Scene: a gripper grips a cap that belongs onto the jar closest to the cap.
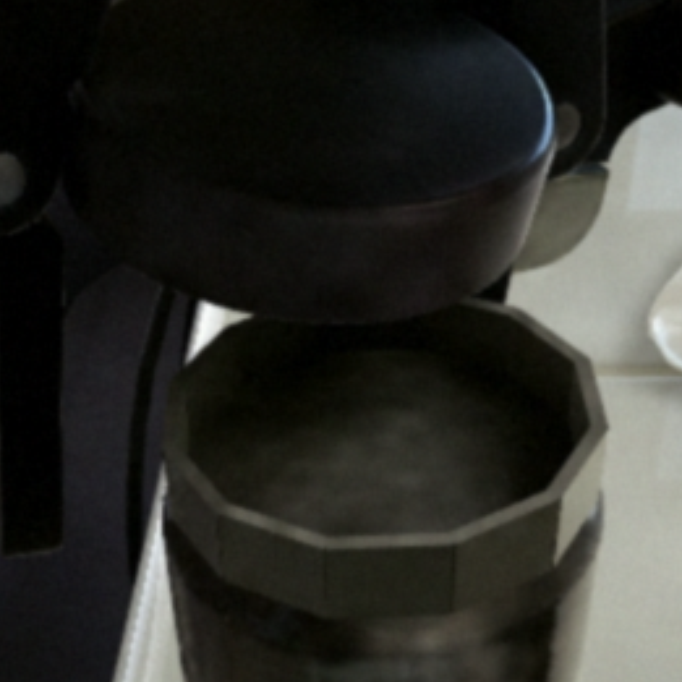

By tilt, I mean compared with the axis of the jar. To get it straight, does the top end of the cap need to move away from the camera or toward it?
Away
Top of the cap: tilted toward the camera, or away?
Toward
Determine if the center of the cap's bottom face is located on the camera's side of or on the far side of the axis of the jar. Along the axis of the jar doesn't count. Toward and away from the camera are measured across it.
far side
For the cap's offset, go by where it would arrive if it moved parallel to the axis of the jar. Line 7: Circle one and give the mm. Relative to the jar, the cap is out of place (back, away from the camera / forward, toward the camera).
Back, away from the camera, 22.7 mm
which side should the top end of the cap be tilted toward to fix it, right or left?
left
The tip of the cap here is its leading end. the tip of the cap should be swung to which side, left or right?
right
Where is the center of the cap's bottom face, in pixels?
(293, 183)
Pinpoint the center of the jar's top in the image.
(377, 404)
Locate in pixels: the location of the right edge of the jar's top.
(606, 394)
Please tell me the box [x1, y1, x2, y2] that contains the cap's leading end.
[60, 69, 527, 326]
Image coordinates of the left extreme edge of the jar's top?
(160, 413)
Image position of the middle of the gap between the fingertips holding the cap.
(211, 491)
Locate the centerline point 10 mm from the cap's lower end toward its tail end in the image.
(311, 85)
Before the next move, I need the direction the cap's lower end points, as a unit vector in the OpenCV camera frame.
[-0.07, 0.67, 0.74]
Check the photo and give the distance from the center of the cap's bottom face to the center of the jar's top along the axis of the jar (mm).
9.6 mm
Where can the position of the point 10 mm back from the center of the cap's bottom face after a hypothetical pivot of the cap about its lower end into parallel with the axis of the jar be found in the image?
(289, 82)
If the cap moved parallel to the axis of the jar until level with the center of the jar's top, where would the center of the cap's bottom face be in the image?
(297, 271)
